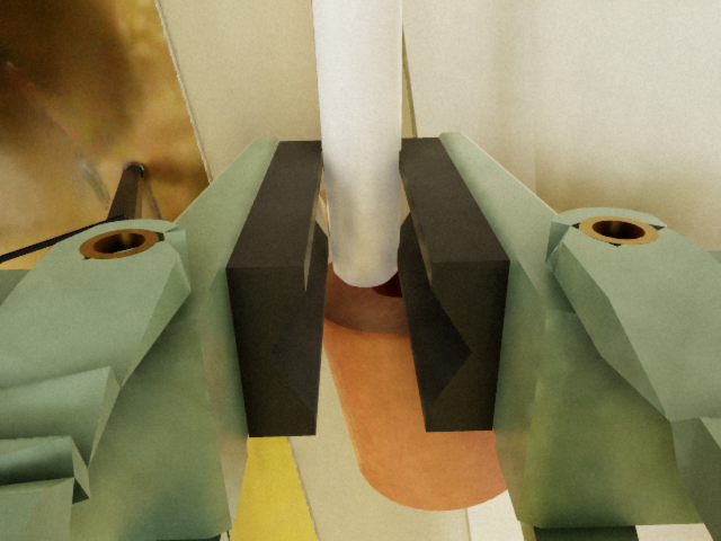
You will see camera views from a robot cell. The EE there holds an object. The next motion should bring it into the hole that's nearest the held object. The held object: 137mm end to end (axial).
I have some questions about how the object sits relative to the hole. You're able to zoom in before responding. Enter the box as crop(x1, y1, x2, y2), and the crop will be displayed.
crop(170, 0, 590, 420)
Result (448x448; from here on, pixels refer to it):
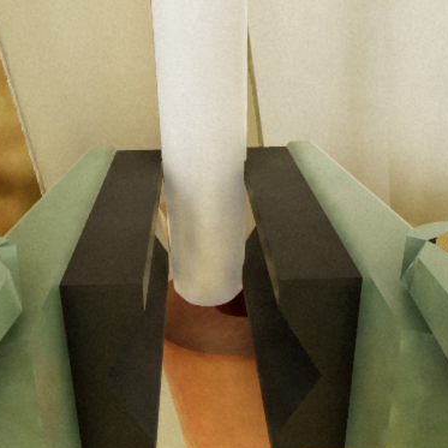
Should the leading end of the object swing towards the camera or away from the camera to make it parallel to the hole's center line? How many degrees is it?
5.4° towards
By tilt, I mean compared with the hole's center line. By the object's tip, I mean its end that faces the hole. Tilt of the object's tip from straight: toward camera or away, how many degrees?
Away, 5.4°
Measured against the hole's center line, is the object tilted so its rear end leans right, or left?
Right
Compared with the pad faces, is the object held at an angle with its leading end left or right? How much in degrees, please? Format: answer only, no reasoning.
1.0° right
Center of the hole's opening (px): [258, 290]
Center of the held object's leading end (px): [209, 290]
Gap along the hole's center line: 2.0 mm
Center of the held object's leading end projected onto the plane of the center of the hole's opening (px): [211, 299]
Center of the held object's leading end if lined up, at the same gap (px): [256, 280]
